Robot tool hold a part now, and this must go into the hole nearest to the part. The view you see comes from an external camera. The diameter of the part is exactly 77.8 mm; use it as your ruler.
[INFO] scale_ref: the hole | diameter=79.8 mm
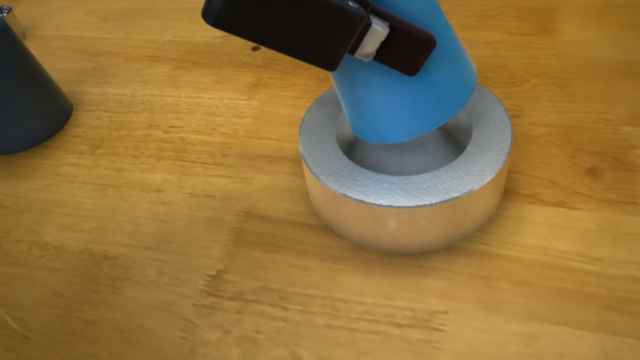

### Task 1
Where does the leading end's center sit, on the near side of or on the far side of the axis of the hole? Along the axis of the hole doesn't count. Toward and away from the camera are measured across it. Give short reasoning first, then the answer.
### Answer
Leading end at (410, 95), hole at (402, 126)
Gap along the axis ≈ 15.3 mm
Pushed straight in, it lands at (410, 116)
Its miss has a component of 10.3 px to the far side
Scale that way ≈ 1.11 px/mm
Offset = 10.3 / 1.11 = 9.3 mm
Answer: Far side
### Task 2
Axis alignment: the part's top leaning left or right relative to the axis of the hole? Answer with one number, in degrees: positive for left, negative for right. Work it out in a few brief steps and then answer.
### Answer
Leading end at (410, 95)
10 mm back along its center line: (403, 82)
If it were straight, that would be at (410, 81)
The difference has a component of 6.4 px left
At about 1.8 px/mm, that's 6.4 / 1.8 = 3.6 mm
Its top leans asin(3.6 / 10) = 21° that way, so its leading end points right
Answer: 21
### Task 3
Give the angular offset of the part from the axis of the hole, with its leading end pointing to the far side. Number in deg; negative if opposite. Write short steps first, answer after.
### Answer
Leading end at (410, 95)
10 mm back along its center line: (403, 82)
If it were straight, that would be at (410, 81)
The difference has a component of 0.3 px to the far side
At about 1.08 px/mm, that's 0.3 / 1.08 = 0.3 mm
Its top leans asin(0.3 / 10) = 2° that way, so its leading end points to the near side
Answer: -2
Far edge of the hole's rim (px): (402, 85)
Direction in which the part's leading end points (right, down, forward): [0.46, 0.65, 0.60]
